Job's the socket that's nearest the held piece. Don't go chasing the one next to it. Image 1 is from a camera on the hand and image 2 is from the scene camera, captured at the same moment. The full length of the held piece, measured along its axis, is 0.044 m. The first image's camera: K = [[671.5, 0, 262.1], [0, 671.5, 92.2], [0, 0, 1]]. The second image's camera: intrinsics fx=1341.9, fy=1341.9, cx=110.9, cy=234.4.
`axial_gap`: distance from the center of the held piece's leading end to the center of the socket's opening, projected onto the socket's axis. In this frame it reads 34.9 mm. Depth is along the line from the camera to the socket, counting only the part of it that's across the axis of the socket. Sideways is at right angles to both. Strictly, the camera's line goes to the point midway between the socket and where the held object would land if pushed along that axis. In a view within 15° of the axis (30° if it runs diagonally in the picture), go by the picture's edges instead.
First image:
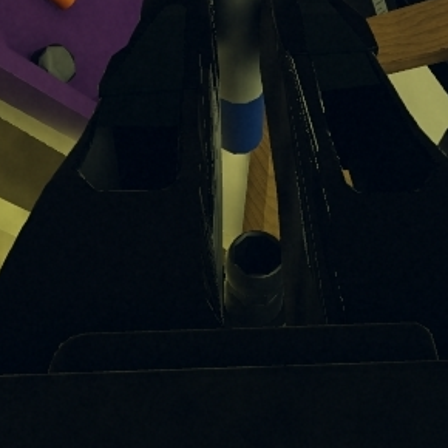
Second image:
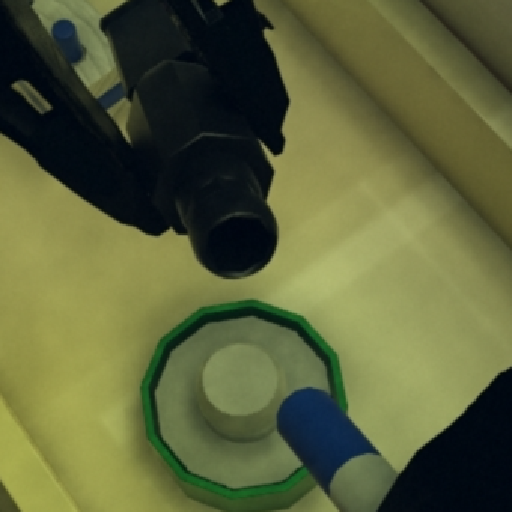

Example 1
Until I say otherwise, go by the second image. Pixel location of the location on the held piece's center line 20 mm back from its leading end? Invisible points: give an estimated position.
(371, 496)
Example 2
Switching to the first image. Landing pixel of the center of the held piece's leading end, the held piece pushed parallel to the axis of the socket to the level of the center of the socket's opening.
(235, 245)
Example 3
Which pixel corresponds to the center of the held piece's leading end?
(239, 136)
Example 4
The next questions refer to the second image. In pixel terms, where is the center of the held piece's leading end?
(301, 411)
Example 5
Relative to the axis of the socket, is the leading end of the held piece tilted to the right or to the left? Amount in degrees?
Left, 11.1°
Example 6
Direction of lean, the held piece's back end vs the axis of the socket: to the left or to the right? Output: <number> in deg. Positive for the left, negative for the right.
-11.1
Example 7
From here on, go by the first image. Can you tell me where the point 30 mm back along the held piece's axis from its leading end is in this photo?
(239, 30)
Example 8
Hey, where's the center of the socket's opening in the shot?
(256, 253)
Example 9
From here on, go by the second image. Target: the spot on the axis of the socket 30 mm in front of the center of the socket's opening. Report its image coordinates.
(289, 361)
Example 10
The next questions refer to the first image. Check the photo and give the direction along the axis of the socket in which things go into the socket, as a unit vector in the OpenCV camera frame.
[-0.04, 0.74, 0.67]
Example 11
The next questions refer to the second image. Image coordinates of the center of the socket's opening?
(238, 246)
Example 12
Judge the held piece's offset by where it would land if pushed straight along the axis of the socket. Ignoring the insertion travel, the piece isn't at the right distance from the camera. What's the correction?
Bring it closer to the camera.
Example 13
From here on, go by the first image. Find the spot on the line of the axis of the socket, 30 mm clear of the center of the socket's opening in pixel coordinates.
(262, 162)
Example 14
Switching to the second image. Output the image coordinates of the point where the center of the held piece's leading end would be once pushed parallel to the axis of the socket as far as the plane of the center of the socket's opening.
(242, 272)
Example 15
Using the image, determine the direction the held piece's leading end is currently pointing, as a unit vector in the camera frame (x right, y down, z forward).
[-0.32, -0.43, 0.85]
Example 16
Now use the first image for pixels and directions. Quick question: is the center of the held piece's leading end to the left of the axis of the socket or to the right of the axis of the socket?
Left
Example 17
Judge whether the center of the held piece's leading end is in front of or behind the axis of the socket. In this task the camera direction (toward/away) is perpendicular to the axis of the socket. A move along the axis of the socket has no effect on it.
Behind
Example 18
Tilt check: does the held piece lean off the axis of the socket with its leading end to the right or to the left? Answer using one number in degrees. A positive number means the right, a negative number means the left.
0.5
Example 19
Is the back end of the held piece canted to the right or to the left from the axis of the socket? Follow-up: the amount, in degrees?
Left, 0.5°
